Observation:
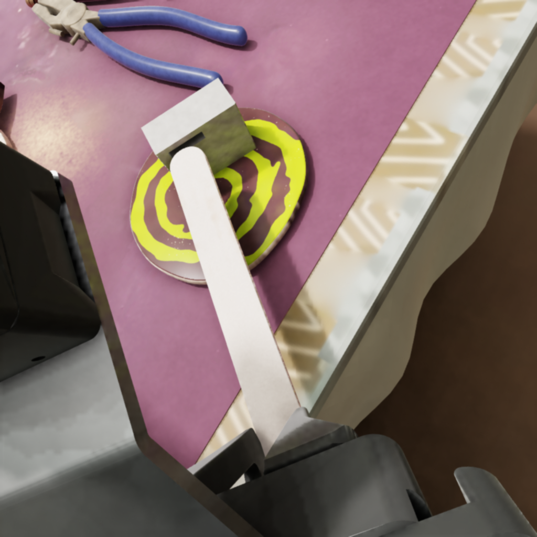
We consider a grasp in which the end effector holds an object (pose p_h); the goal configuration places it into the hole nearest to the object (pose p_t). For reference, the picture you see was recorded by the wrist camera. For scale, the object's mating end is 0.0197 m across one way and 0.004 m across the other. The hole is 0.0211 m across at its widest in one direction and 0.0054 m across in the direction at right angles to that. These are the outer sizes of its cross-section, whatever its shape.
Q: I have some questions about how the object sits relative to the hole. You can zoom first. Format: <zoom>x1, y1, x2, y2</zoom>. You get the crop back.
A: <zoom>80, 80, 250, 250</zoom>
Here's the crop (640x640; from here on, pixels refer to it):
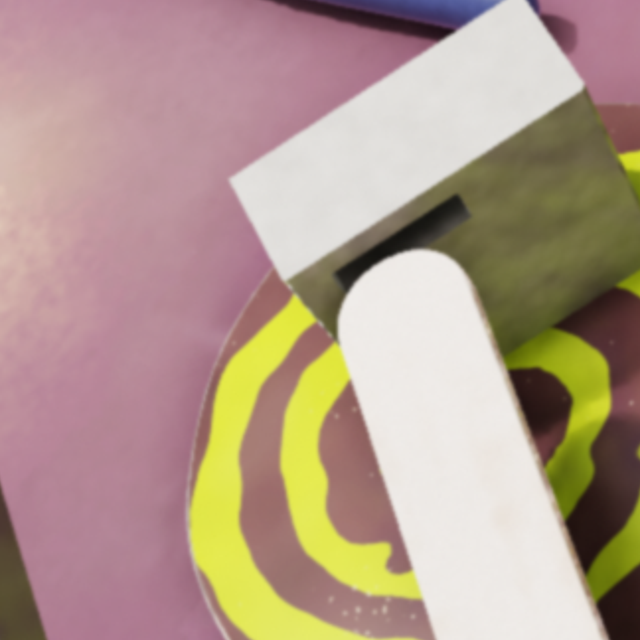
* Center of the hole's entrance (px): [402, 245]
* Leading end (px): [390, 266]
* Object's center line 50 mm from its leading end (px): [493, 560]
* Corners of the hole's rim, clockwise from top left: [329, 274], [458, 192], [473, 216], [347, 296]
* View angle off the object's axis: 48°
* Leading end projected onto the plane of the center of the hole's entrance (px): [379, 246]
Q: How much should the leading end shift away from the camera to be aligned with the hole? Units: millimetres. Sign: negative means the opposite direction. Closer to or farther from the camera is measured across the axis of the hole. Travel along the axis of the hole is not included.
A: 2.0
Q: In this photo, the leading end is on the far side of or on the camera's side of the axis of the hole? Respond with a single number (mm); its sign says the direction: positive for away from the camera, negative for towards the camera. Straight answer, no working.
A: -2.0
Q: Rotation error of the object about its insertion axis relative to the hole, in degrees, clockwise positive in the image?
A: -2
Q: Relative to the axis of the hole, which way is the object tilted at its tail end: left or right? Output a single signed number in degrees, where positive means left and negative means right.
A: 8
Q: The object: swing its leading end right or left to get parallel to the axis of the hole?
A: Left
